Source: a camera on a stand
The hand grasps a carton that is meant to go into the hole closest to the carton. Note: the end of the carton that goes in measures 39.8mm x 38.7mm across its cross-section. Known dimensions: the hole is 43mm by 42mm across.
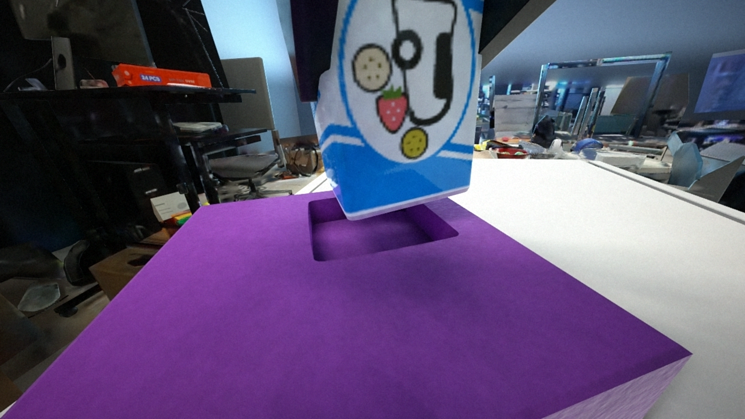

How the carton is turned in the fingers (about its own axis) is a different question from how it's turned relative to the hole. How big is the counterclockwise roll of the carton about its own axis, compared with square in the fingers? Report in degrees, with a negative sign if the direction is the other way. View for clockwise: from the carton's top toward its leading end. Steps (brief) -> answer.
Across its leading end, its midline runs from (335,197) to (436,174)
Square in the fingers, that would run from (335,198) to (436,174)
So it's rolled about 1° clockwise
Answer: -1

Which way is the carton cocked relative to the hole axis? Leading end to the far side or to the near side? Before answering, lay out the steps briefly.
If it were straight, the carton would be seen about 71° from end-on
It's seen about 67° from end-on
Its top leans 71 - 67 = 4° to the near side, so its leading end points to the far side
Answer: Far side

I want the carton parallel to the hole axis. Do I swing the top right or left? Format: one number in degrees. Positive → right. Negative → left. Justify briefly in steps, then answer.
Leading end at (388,185)
30 mm back along its center line: (381,89)
If it were straight, that would be at (388,89)
The difference has a component of 7.6 px left
At about 3.42 px/mm, that's 7.6 / 3.42 = 2.2 mm
Its top leans asin(2.2 / 30) = 4° that way, so its leading end points right
Answer: 4

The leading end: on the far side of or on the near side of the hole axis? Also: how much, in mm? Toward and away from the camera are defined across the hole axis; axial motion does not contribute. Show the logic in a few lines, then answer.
Leading end at (388,185), hole at (371,215)
Gap along the axis ≈ 8.6 mm
Pushed straight in, it lands at (388,208)
Its miss has a component of 7.0 px to the far side
Scale that way ≈ 1.2 px/mm
Offset = 7.0 / 1.2 = 5.8 mm
Answer: Far side, 5.8 mm

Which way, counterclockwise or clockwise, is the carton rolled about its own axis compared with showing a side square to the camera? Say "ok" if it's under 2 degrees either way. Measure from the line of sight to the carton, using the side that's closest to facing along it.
Counterclockwise

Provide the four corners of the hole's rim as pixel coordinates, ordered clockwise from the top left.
(306,200), (404,188), (463,236), (311,264)

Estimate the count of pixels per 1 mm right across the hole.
2.9

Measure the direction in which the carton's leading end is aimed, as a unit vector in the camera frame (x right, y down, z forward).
[0.11, 0.88, 0.47]
